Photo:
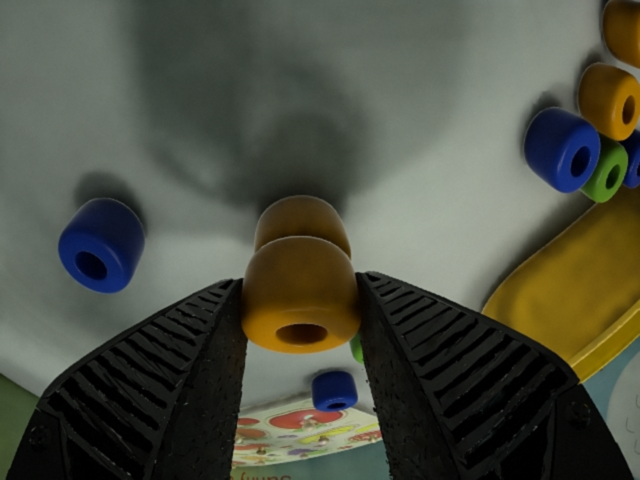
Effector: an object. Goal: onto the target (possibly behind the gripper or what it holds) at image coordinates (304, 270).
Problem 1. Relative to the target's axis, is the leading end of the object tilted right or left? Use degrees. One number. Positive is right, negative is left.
+3.8

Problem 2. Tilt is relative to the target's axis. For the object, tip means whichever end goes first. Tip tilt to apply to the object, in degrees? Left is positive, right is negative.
+3.8°

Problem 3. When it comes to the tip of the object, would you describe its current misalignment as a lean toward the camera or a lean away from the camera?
Toward

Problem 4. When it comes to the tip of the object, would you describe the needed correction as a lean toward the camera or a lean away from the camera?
Away

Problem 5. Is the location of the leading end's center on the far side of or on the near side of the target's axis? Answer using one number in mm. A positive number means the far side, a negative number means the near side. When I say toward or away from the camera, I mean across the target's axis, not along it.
-3

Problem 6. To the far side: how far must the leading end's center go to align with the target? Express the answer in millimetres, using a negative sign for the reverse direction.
+3
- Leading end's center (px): [299, 268]
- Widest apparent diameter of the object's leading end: 102 px
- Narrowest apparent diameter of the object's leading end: 63 px
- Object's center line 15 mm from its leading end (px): [301, 319]
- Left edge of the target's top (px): [257, 275]
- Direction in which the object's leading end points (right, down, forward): [-0.07, -0.73, 0.68]
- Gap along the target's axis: 2 mm
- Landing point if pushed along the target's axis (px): [298, 262]
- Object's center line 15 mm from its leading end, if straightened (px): [304, 314]
